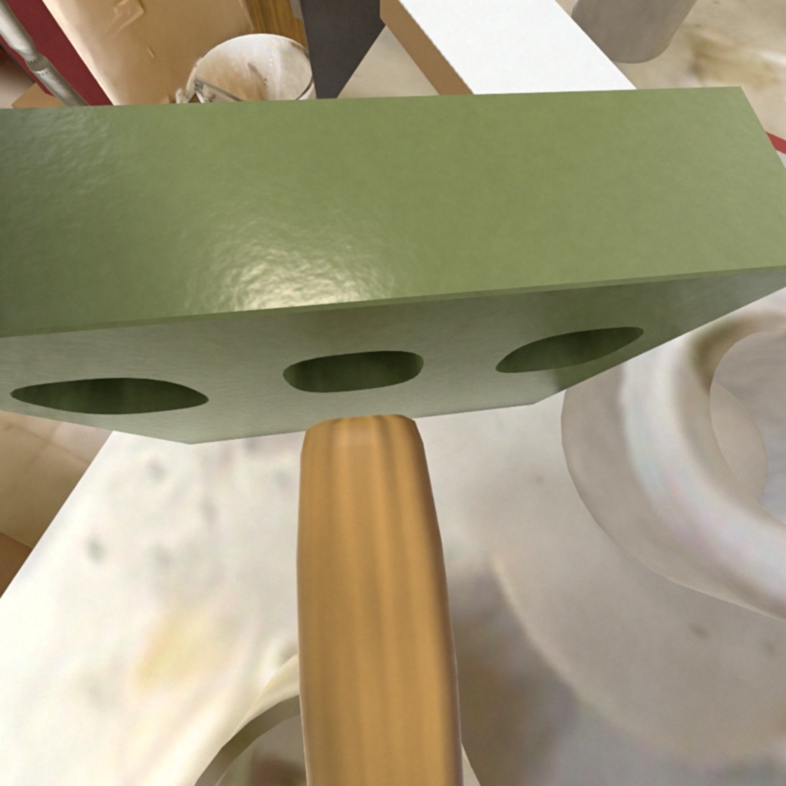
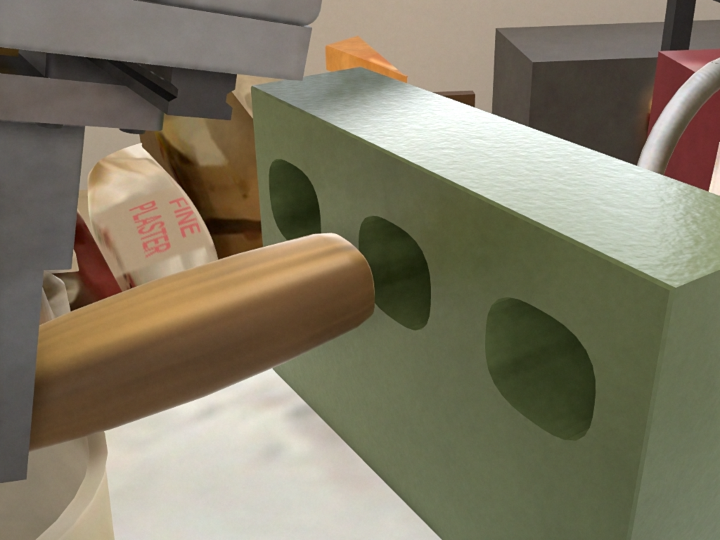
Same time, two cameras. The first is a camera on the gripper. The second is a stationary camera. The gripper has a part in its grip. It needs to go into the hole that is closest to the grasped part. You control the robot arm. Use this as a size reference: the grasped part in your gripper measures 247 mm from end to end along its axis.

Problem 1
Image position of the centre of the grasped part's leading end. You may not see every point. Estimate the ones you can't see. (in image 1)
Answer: (361, 420)
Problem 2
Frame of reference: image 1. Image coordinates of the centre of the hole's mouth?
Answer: (355, 374)
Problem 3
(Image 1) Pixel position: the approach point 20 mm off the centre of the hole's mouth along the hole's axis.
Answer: (364, 462)
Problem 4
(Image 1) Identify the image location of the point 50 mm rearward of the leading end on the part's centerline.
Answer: (381, 688)
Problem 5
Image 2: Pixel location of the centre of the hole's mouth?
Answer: (392, 272)
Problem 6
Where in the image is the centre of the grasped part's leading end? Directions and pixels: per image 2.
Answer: (354, 273)
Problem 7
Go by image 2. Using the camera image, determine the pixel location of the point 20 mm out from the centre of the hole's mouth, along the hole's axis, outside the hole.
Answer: (323, 294)
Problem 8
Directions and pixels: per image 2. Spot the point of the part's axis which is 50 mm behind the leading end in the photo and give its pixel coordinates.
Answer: (155, 345)
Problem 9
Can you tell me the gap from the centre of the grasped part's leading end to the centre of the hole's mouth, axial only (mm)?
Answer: 11 mm
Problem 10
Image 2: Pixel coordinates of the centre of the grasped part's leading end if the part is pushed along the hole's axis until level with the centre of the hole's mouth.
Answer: (393, 261)
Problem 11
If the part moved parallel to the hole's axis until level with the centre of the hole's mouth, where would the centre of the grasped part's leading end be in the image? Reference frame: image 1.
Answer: (356, 370)
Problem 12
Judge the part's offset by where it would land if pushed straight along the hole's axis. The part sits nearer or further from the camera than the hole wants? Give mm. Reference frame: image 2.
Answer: Nearer, 2 mm.
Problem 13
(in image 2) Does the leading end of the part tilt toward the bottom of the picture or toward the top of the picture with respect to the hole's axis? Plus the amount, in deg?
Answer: up, 3°
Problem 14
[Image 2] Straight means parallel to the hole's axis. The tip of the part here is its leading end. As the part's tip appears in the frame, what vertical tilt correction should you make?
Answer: Tip tilted down
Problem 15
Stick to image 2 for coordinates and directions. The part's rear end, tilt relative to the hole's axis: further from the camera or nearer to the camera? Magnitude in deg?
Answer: further, 4°
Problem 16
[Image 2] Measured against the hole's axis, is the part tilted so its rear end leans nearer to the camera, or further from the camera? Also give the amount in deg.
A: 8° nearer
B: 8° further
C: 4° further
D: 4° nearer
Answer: C
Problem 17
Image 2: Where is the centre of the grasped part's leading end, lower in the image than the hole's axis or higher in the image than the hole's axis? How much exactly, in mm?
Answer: higher, 3 mm
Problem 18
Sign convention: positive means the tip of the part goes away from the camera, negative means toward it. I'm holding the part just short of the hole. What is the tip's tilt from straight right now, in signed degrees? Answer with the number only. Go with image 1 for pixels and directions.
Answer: -4
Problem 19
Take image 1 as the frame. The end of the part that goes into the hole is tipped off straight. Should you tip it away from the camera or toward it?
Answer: away
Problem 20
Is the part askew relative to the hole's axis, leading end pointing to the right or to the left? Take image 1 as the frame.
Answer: right
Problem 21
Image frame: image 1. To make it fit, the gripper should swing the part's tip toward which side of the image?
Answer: Left
